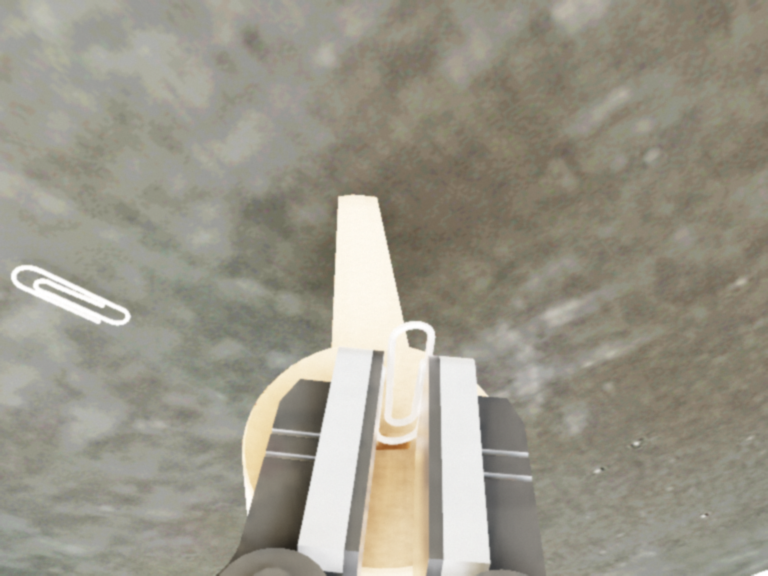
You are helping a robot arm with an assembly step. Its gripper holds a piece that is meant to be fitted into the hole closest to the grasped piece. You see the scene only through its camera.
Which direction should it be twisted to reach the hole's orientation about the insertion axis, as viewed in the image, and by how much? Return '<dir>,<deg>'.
clockwise,4.7

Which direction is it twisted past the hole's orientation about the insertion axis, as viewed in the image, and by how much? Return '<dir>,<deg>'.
counterclockwise,4.7

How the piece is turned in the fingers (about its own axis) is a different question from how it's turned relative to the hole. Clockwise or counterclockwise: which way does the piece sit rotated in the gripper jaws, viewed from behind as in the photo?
Counterclockwise

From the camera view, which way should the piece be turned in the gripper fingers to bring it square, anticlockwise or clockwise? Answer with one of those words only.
clockwise

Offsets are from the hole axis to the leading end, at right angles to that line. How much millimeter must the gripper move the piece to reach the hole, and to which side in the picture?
2.8 mm to the left

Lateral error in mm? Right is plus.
2.8 mm

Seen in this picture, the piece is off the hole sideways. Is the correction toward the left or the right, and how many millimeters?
Toward the left, 2.8 mm
